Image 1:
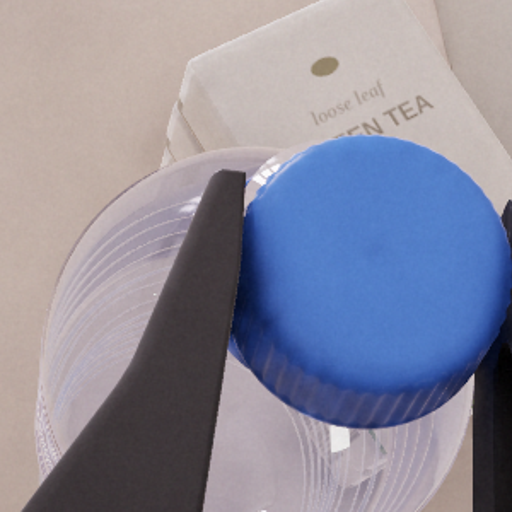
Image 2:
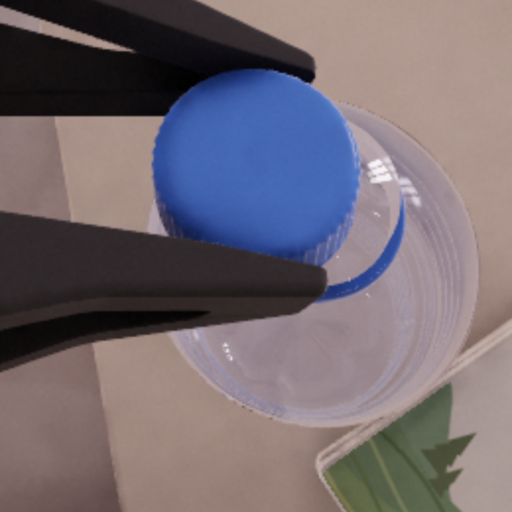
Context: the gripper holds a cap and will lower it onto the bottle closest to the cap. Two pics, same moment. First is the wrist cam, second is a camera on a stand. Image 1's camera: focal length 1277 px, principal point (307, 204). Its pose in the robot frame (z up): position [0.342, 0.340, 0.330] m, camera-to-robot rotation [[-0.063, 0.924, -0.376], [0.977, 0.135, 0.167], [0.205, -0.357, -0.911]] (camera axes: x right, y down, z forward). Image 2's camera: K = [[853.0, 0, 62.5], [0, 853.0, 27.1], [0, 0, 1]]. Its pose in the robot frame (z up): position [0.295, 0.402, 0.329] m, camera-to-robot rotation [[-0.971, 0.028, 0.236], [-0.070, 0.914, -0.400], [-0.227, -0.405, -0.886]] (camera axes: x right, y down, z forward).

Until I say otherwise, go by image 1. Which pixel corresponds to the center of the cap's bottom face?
(359, 298)
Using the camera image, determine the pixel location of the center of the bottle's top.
(342, 239)
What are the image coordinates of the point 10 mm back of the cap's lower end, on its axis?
(374, 265)
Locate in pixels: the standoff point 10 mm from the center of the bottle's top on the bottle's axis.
(363, 208)
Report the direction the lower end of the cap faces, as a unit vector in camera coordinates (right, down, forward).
[-0.12, 0.41, 0.91]
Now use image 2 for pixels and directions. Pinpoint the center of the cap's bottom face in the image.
(253, 187)
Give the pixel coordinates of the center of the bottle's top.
(312, 191)
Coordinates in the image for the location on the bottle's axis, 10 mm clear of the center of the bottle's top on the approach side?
(315, 175)
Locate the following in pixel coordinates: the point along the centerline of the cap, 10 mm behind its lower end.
(254, 164)
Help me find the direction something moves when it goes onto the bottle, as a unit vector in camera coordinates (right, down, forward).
[0.23, 0.40, 0.89]
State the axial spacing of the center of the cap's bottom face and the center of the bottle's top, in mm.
5.8
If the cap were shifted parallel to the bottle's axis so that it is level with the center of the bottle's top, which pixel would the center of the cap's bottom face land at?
(254, 196)
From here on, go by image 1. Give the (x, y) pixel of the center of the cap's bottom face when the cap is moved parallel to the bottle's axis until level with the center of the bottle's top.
(346, 313)
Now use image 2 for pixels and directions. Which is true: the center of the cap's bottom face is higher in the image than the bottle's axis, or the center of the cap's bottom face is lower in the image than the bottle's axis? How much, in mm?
0.4 mm lower
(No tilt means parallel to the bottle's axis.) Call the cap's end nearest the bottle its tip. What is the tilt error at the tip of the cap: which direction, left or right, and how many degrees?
Left, 3°
